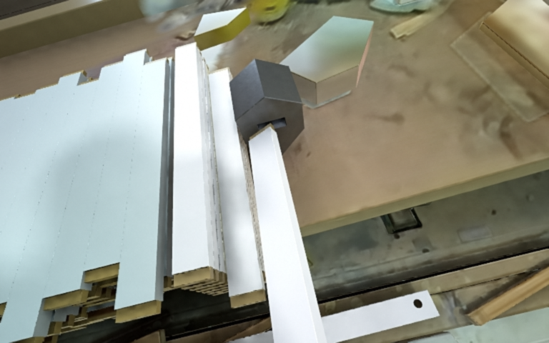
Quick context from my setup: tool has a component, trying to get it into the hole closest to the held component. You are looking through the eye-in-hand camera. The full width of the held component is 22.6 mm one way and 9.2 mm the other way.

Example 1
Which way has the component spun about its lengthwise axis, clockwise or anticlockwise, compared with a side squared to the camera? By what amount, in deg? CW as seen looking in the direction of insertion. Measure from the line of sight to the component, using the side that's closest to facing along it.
anticlockwise, 31 degrees
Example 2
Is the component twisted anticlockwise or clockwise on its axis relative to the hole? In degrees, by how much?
anticlockwise, 26 degrees
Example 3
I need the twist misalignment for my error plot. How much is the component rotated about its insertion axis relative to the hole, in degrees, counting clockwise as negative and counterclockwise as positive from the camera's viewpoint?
26°
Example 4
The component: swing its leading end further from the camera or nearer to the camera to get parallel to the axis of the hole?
nearer
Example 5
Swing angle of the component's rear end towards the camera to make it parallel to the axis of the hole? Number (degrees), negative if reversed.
-9
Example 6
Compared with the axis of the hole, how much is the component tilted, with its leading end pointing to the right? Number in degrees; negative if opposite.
1
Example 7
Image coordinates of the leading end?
[261, 131]
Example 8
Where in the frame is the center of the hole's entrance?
[271, 125]
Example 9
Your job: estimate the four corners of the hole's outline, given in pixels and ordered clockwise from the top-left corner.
[256, 124], [285, 117], [286, 125], [259, 132]
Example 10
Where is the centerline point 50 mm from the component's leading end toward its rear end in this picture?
[269, 176]
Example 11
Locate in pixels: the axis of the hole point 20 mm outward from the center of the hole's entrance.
[276, 143]
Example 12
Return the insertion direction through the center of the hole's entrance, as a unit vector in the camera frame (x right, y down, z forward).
[-0.19, -0.83, 0.52]
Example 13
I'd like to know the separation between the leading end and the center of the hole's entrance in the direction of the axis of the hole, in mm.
3.4 mm
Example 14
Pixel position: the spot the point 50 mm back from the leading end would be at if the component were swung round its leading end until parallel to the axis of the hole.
[272, 182]
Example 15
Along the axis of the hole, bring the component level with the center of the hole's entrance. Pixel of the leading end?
[260, 128]
